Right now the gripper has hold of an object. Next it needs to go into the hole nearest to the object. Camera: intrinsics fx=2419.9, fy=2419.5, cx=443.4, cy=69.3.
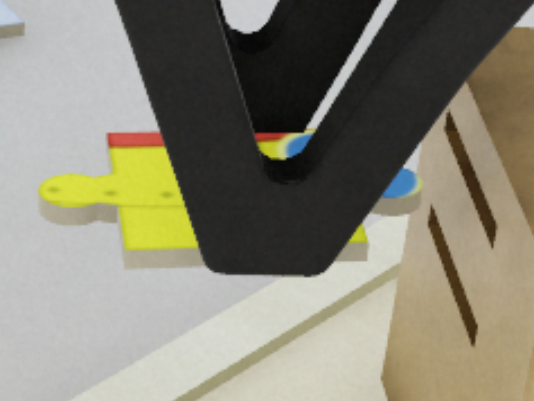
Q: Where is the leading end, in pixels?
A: (421, 189)
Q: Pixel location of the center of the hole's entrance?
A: (469, 176)
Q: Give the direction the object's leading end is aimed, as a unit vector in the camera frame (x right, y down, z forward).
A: [0.98, -0.02, 0.21]
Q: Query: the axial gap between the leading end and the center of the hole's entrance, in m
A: 0.006 m
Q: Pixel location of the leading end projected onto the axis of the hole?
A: (426, 174)
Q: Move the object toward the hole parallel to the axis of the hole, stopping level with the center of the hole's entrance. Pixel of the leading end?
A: (465, 191)
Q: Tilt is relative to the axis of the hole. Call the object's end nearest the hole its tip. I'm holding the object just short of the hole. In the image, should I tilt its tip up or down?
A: Down
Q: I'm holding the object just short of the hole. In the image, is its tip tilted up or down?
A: Up
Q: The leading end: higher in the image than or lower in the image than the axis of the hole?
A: Lower
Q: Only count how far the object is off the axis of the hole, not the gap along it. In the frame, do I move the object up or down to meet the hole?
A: up
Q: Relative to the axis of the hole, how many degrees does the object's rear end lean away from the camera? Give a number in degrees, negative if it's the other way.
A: 2
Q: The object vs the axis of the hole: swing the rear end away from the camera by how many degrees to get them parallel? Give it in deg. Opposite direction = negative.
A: -2
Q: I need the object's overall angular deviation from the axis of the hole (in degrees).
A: 4 deg
